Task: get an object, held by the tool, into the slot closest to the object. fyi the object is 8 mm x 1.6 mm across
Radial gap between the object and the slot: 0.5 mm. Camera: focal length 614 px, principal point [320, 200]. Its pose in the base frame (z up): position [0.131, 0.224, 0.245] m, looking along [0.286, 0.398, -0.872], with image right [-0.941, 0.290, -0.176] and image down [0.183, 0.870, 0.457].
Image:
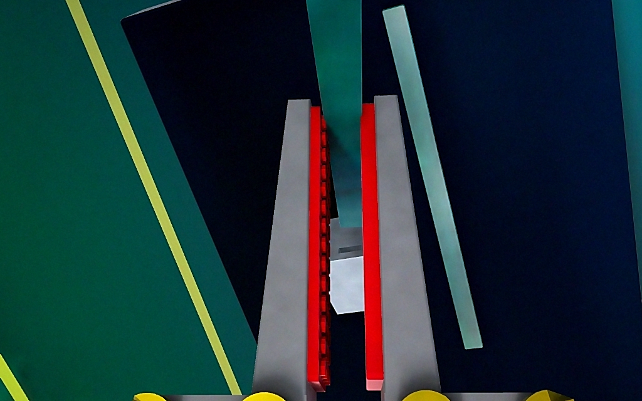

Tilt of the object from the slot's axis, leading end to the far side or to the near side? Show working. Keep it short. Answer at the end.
If it were straight, the object would be seen about 46° from end-on
It's seen about 14° from end-on
Its back end leans 46 - 14 = 32° to the near side, so its leading end points to the far side
Final answer: Far side

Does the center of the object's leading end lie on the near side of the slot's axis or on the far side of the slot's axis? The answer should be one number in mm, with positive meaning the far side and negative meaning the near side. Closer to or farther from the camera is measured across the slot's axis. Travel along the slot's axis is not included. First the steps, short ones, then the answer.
Leading end at [351, 225], slot at [349, 249]
Gap along the axis ≈ 12.7 mm
Pushed straight in, it lands at [361, 247]
Its miss has a component of 3.6 px to the near side
Scale that way ≈ 1.96 px/mm
Offset = 3.6 / 1.96 = 1.8 mm
Final answer: -1.8

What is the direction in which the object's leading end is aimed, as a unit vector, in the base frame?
[0.26, 0.65, -0.72]

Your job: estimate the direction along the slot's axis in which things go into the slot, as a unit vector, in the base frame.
[0.00, 0.95, -0.32]

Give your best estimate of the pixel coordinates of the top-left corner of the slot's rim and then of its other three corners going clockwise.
[338, 248], [361, 244], [361, 250], [338, 253]

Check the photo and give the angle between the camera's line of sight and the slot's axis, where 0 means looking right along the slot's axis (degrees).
44 degrees

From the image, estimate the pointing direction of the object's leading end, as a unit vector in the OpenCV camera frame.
[0.07, 0.28, 0.96]

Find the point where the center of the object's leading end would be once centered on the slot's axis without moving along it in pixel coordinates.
[339, 226]

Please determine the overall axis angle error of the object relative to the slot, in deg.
33 degrees

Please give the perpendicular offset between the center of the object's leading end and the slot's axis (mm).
4.6 mm
